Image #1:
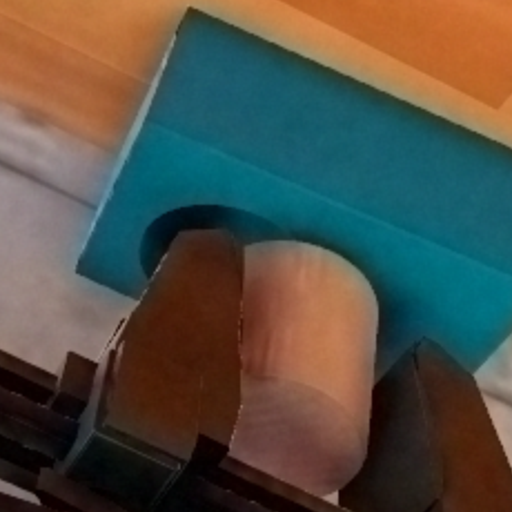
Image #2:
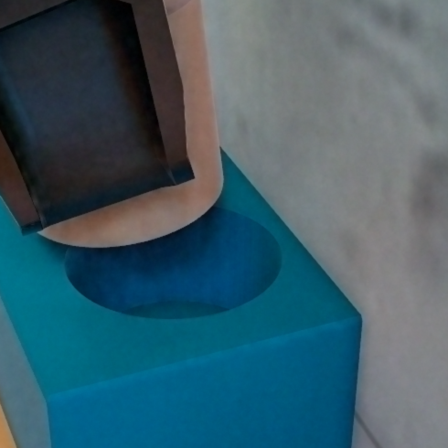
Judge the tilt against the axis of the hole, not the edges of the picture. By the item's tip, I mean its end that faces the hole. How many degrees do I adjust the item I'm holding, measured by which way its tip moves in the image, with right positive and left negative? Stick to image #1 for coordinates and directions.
3°

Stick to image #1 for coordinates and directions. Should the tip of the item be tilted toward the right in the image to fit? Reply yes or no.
yes

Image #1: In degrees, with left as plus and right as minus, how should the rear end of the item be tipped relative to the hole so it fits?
+3°

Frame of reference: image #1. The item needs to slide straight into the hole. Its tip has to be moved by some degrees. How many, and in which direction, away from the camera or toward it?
6 degrees, toward the camera.

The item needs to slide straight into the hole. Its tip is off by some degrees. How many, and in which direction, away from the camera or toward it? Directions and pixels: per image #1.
6 degrees, away from the camera.

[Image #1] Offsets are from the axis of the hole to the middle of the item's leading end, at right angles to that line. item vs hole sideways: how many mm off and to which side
11.7 mm, right

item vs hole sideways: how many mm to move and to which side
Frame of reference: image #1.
11.7 mm, left
